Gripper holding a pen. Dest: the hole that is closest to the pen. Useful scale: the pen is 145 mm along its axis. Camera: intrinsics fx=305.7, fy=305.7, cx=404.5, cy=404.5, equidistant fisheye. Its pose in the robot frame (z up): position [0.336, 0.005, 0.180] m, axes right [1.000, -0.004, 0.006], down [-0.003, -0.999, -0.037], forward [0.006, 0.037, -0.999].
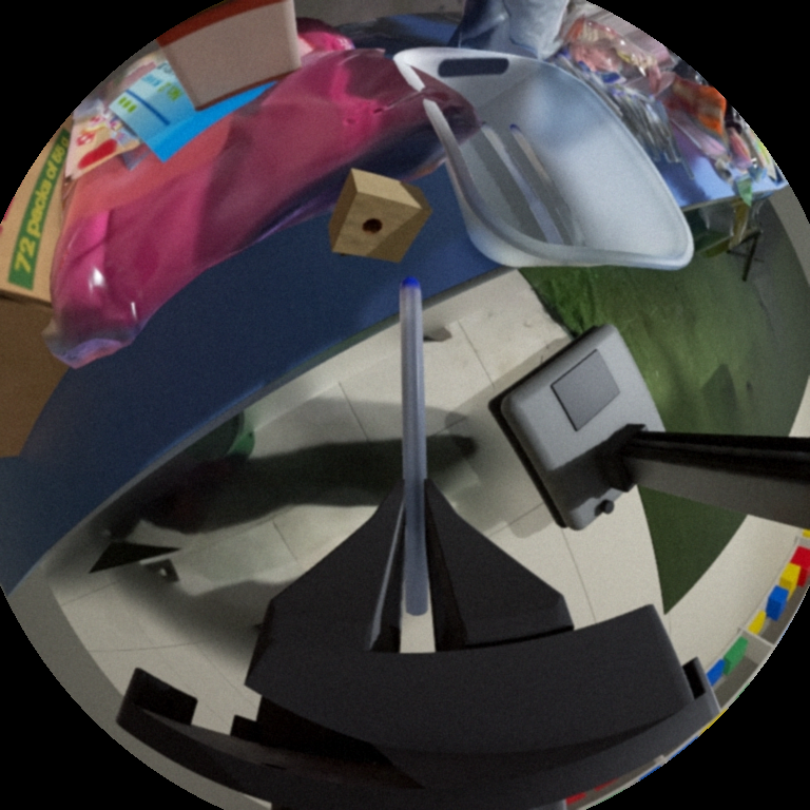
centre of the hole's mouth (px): x=372, y=226
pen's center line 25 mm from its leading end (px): x=411, y=334
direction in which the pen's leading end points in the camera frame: [-0.02, -1.00, 0.07]
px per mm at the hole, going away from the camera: 1.6
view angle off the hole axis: 37.3°
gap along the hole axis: 35.3 mm
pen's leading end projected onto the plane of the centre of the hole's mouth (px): x=393, y=231
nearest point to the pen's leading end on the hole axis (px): x=386, y=275
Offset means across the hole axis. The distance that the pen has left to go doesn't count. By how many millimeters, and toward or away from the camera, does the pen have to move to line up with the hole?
7.1 mm toward the camera.
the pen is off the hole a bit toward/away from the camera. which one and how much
away, 7.1 mm
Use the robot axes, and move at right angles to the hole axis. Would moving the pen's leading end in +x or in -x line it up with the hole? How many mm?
9.8 mm -x
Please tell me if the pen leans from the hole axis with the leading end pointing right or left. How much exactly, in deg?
13.8° right
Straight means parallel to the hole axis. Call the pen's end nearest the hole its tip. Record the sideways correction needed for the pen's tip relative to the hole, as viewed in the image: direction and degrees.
Left, 13.8°
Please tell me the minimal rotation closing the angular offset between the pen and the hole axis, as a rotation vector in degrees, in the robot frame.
[-15, 0, 12]
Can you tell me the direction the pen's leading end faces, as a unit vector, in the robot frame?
[-0.02, 1.00, -0.03]
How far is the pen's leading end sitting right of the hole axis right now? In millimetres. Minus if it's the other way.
8.9
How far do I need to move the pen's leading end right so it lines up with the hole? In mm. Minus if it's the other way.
-8.9
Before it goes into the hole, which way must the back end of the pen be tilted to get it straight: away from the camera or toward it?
The back end must be tilted 13.4° toward the camera.
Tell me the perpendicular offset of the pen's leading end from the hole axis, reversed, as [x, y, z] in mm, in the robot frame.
[-9.8, -0.5, 5.8]
